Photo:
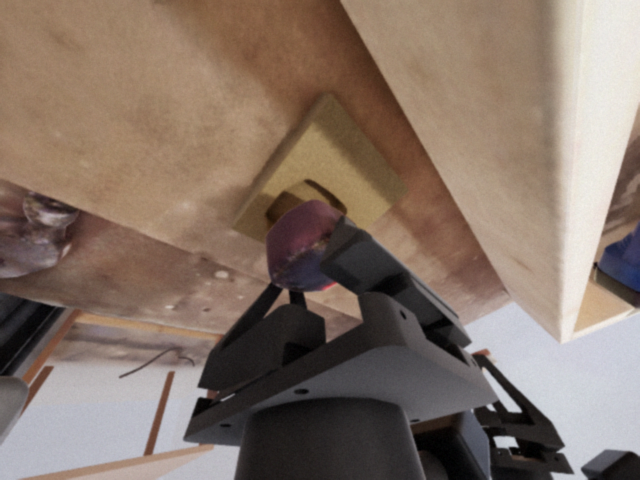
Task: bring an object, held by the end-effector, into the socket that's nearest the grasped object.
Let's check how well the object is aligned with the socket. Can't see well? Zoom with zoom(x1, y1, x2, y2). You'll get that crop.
zoom(210, 140, 370, 300)
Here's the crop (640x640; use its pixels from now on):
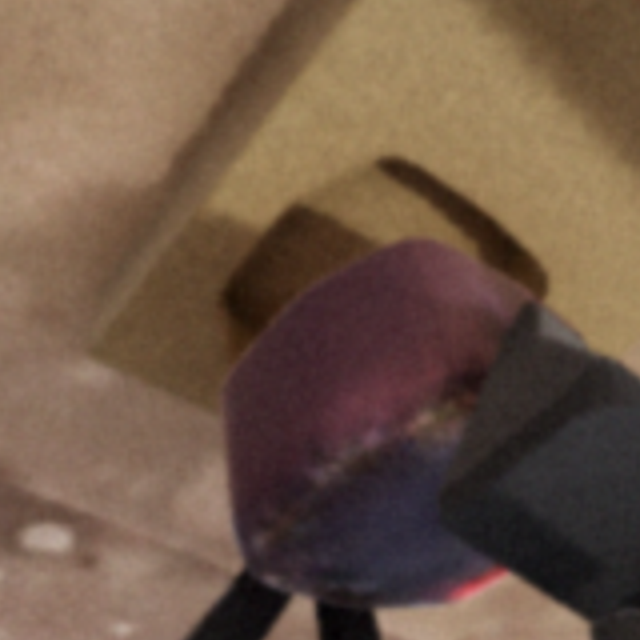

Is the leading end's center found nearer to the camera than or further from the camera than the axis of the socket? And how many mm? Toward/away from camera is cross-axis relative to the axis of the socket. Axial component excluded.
nearer, 0.5 mm

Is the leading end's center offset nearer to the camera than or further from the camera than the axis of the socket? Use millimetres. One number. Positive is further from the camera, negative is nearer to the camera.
-0.5

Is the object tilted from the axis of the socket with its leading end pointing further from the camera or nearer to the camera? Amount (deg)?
nearer, 8 deg

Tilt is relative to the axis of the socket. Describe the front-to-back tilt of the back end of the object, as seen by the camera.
Leaning away from the camera

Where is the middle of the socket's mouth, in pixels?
(389, 311)

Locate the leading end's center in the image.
(406, 374)

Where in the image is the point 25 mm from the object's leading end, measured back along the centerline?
(438, 472)

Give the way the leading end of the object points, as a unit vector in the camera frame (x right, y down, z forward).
[-0.26, -0.73, 0.63]

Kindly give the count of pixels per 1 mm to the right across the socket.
4.5

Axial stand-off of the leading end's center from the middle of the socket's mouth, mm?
22.6 mm

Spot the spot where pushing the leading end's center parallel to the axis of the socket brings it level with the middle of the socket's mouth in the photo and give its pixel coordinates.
(387, 310)

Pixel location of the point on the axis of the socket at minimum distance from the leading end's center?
(409, 375)
